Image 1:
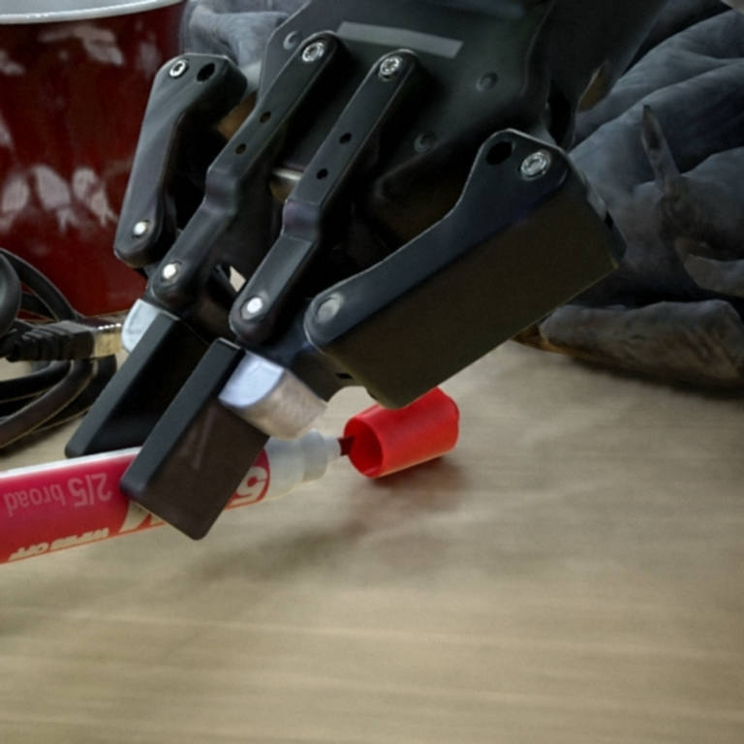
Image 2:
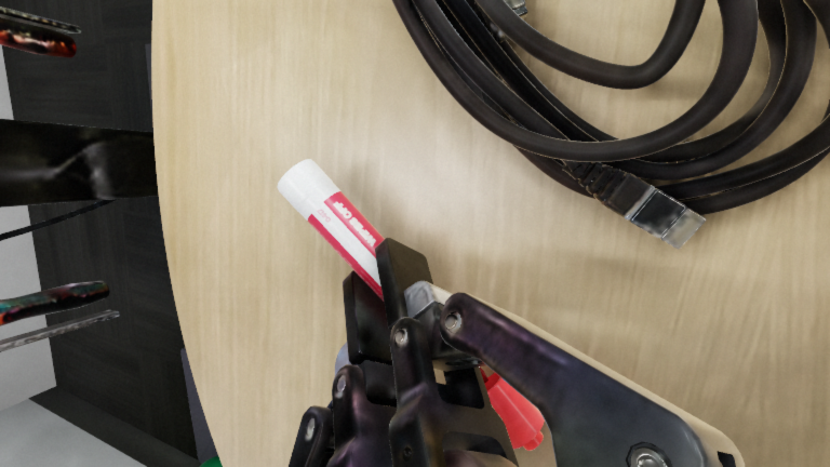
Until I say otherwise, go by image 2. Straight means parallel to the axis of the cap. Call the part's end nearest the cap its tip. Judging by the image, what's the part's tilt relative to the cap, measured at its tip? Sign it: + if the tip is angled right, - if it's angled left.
4°

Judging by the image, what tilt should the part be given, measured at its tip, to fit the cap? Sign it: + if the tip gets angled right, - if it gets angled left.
-4°

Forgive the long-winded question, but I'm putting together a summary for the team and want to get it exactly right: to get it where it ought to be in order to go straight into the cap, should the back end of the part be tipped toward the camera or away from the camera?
Away

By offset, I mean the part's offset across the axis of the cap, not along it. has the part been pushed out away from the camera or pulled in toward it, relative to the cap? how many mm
pulled in toward the camera, 2 mm

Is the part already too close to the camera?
Yes
